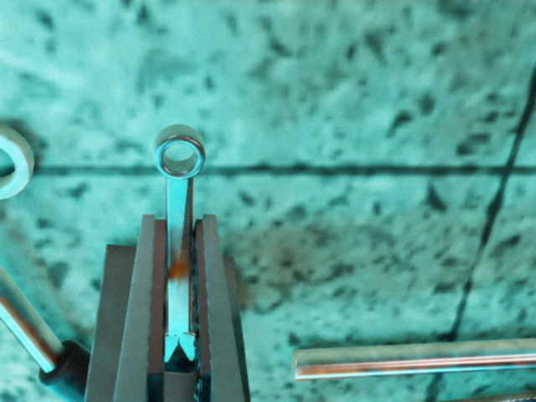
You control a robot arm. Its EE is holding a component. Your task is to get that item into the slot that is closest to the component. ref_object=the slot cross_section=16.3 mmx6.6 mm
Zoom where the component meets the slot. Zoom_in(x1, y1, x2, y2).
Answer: zoom_in(60, 162, 300, 402)
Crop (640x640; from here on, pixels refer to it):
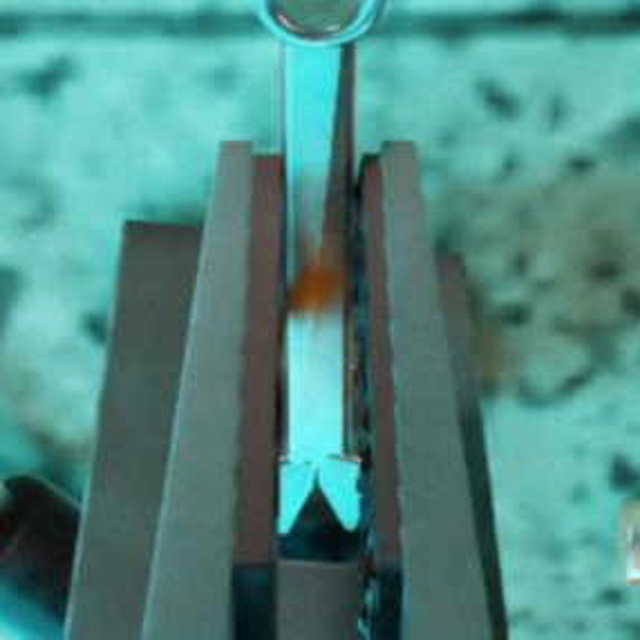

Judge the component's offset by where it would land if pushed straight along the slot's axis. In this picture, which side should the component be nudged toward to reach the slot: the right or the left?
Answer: It should be nudged toward the right.

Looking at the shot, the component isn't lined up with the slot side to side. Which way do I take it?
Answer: Right

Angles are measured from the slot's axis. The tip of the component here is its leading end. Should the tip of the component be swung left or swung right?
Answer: It should be swung left.

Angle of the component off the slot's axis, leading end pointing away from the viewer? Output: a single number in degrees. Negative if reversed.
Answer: 0

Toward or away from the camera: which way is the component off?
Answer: Toward the camera

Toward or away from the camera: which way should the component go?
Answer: Away from the camera

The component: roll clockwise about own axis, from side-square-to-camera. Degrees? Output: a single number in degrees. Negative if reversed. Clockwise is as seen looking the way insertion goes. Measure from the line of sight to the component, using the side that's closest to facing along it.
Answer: -2

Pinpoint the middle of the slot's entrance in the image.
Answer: x=340, y=542

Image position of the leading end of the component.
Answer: x=316, y=520

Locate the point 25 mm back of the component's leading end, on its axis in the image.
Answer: x=316, y=360

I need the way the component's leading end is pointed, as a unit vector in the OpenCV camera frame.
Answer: [-0.08, 0.84, 0.54]

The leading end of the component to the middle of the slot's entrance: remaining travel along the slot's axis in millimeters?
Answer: 5.4 mm

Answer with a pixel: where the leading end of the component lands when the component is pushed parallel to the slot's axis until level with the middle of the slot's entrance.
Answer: x=309, y=550
